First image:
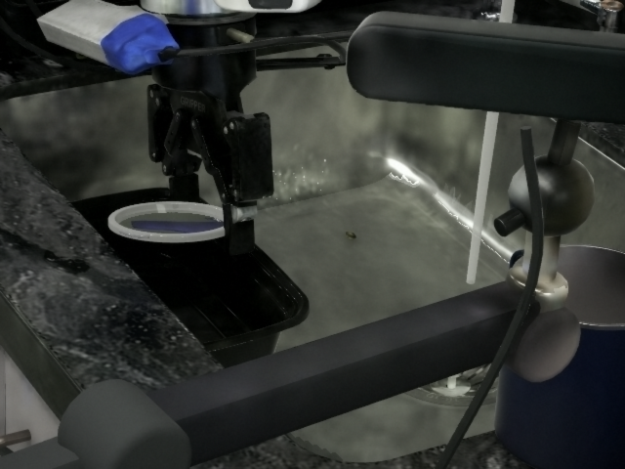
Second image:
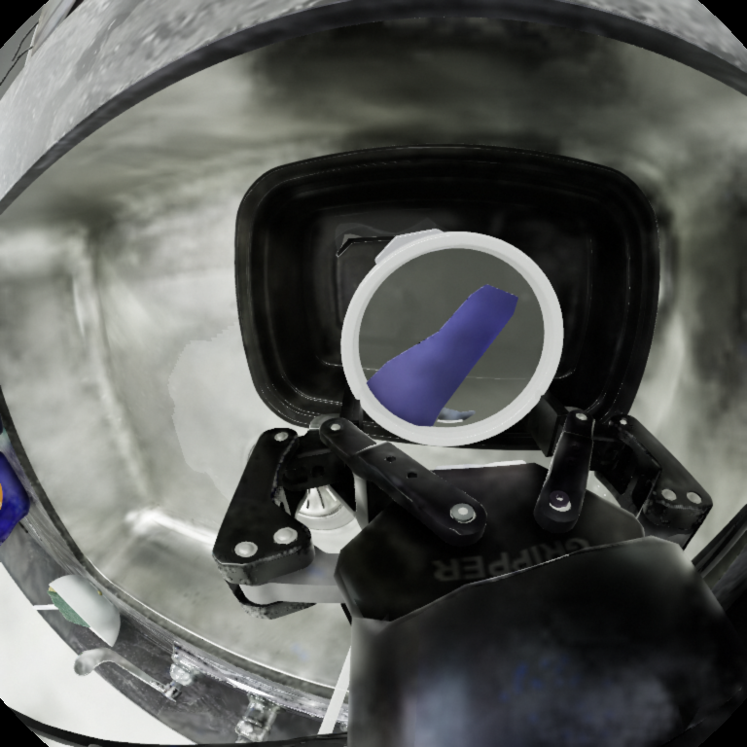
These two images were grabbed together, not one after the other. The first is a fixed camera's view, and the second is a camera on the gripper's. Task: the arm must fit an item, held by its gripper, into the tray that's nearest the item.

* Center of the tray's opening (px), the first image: (160, 263)
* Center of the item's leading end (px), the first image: (175, 227)
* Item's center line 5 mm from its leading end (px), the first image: (175, 220)
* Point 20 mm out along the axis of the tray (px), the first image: (161, 239)
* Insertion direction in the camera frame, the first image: [-0.06, 0.88, 0.48]
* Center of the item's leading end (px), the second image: (451, 349)
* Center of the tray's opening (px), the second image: (442, 306)
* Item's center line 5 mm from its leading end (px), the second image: (453, 354)
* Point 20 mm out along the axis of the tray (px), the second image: (441, 314)
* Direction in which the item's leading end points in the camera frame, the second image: [0.02, -0.43, 0.90]
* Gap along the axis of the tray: 24.0 mm
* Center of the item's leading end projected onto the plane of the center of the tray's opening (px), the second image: (452, 335)
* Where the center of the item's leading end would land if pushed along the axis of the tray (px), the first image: (174, 256)

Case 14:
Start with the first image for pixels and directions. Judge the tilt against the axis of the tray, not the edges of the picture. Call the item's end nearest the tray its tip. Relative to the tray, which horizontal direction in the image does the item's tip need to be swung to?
Left

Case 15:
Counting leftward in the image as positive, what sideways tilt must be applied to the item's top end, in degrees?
-2°

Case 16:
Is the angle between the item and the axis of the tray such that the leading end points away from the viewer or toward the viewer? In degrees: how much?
13 deg toward

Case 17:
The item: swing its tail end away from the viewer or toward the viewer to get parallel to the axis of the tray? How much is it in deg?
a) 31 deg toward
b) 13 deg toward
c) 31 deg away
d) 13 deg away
b

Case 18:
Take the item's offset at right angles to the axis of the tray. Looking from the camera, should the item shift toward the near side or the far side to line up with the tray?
Near side

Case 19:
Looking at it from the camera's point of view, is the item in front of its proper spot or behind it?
behind

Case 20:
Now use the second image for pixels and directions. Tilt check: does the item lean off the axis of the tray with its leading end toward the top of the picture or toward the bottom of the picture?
Up

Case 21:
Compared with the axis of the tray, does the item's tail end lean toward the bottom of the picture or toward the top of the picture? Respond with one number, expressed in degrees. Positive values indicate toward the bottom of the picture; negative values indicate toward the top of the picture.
4
